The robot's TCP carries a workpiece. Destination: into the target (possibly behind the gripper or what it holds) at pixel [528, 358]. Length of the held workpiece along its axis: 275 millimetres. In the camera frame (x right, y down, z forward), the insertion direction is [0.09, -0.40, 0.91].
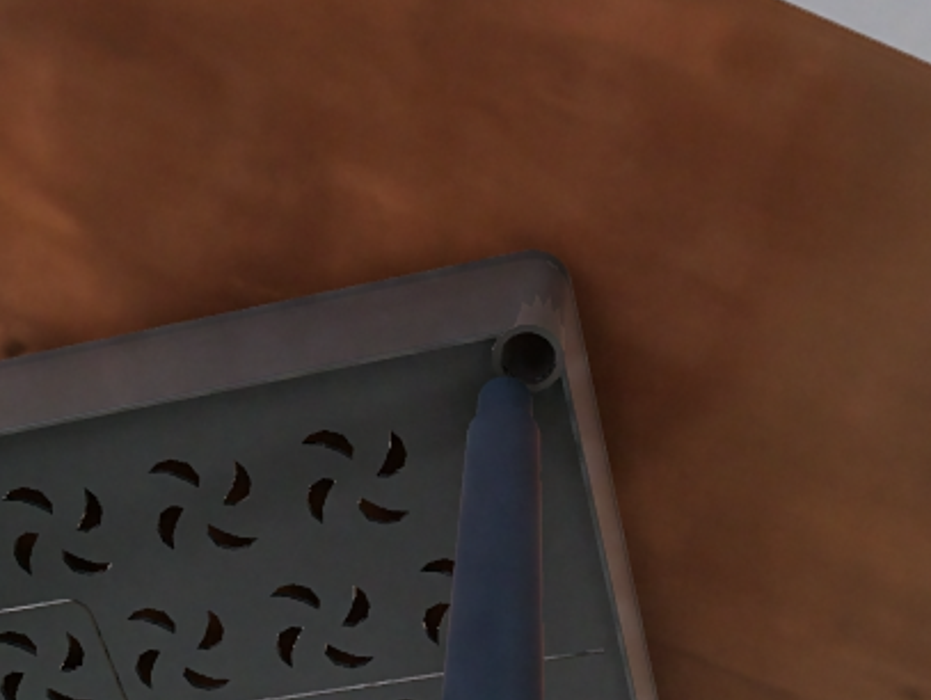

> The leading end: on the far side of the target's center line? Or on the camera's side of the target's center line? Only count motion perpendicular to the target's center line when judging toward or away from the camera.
Far side
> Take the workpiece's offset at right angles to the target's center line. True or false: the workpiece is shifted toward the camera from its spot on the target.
False
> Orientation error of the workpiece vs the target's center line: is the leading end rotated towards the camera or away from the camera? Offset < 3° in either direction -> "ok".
Towards
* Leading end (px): (505, 401)
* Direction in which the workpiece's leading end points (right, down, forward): [0.06, -0.46, 0.88]
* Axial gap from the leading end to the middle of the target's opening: 3 mm
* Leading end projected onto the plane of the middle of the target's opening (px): (505, 396)
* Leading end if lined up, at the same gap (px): (527, 363)
